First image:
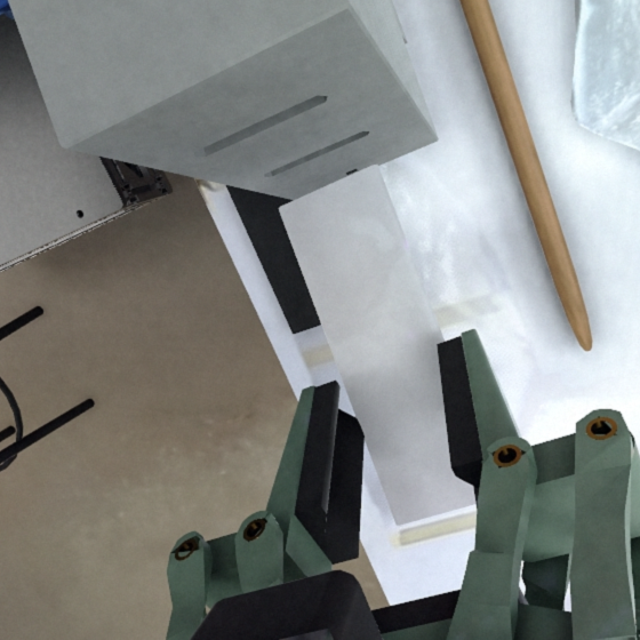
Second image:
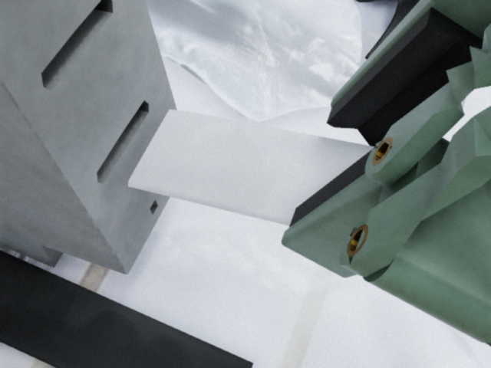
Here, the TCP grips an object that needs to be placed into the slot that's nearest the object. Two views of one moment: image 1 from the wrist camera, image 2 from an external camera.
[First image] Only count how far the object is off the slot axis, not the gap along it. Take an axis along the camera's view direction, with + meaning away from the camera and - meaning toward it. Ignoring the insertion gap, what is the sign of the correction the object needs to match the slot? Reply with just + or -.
+
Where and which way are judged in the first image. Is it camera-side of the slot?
Yes.
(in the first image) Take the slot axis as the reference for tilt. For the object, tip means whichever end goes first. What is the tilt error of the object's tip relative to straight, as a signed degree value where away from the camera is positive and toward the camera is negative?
+3°
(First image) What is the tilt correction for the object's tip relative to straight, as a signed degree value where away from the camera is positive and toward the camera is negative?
-3°
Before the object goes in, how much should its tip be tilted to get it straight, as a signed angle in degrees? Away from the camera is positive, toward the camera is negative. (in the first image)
-3°
